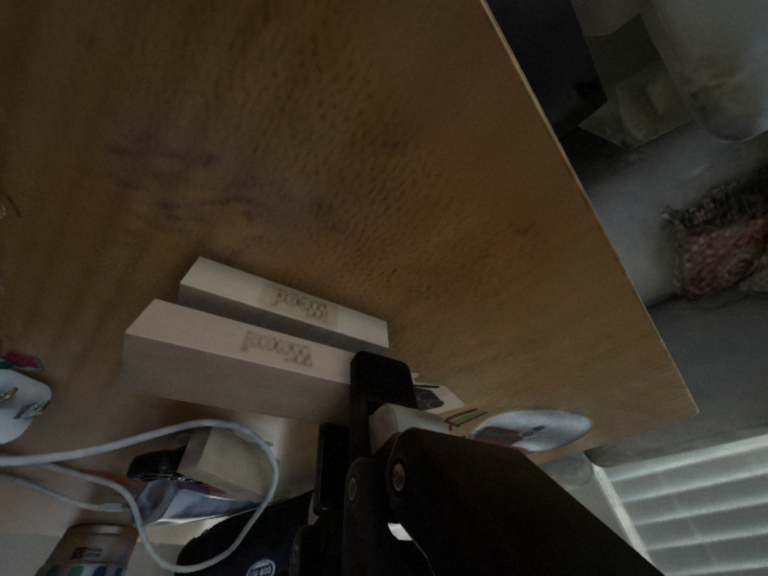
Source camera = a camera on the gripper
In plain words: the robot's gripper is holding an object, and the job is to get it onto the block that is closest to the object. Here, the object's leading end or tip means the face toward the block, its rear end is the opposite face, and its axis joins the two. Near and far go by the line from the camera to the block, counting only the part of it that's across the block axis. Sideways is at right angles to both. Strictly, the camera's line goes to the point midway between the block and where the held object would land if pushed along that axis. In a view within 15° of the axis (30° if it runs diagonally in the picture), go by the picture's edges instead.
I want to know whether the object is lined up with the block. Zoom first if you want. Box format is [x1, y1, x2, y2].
[30, 20, 500, 490]
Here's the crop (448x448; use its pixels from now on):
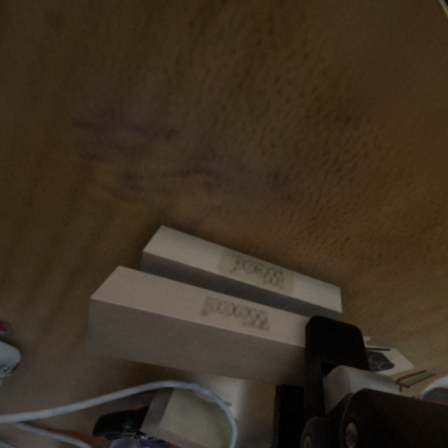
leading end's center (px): (231,320)
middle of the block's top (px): (245,304)
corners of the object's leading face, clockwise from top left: (118,264), (334,323), (309,359), (110,317)
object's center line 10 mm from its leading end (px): (225,342)
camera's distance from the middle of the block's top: 11.6 cm
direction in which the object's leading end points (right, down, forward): [-0.12, -0.56, 0.82]
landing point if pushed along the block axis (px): (235,305)
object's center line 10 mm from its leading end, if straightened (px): (224,345)

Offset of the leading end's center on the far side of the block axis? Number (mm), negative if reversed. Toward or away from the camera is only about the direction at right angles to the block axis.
+1.4

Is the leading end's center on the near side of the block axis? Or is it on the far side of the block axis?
far side

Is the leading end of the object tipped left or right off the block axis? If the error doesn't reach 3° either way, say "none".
none

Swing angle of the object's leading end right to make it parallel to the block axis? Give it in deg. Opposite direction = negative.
+1

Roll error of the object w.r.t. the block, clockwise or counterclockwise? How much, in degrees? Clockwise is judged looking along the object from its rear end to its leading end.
1° counterclockwise

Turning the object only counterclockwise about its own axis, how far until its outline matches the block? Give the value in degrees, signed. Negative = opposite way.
-1

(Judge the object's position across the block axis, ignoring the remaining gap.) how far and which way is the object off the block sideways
3.4 mm left

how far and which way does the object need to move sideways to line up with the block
3.4 mm right

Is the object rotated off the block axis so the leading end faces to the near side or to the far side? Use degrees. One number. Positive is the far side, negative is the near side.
+8

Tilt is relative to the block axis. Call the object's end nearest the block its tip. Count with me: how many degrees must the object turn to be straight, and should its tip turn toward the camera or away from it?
8 degrees, toward the camera.
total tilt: 8°
